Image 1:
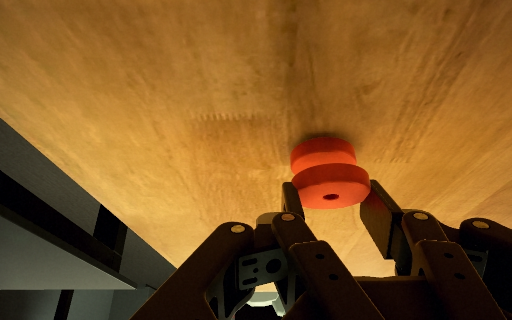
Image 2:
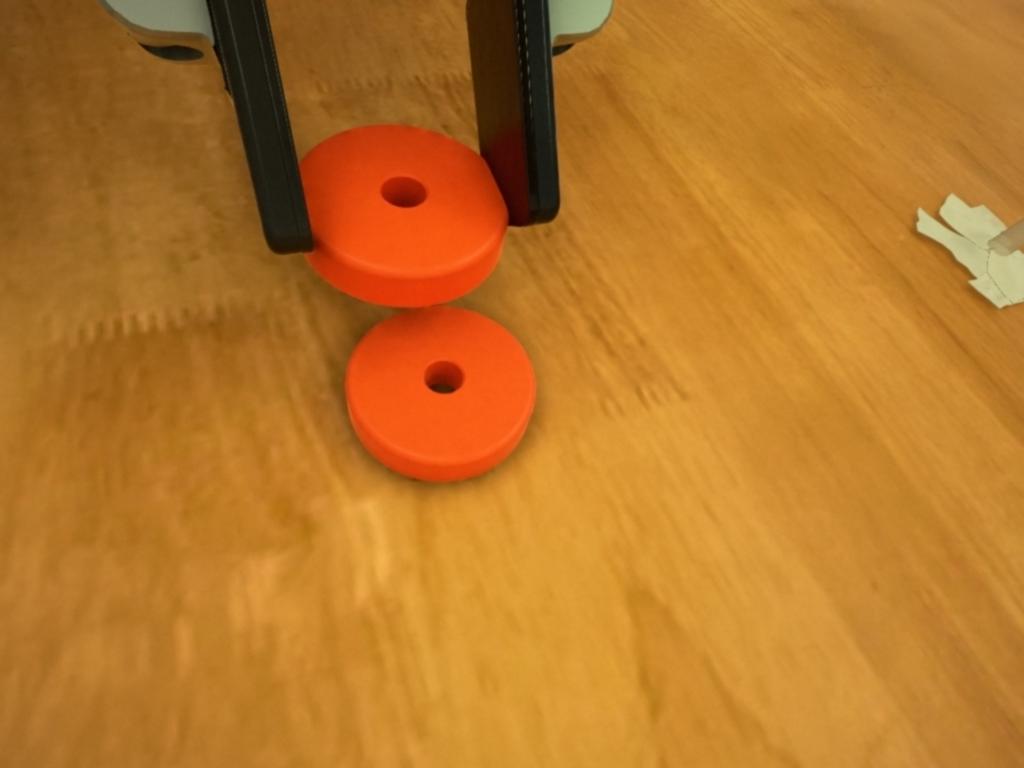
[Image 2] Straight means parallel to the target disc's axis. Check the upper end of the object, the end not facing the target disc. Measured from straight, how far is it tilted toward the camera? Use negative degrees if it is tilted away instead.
2.1°
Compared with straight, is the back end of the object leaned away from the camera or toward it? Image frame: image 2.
Toward the camera
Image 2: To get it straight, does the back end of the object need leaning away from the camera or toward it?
Away from the camera
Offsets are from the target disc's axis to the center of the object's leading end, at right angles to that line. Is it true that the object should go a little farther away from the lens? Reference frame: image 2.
No
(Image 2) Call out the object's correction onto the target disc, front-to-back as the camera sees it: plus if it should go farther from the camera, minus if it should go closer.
-20.0 mm
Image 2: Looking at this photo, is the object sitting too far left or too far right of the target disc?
It's sitting too far left.
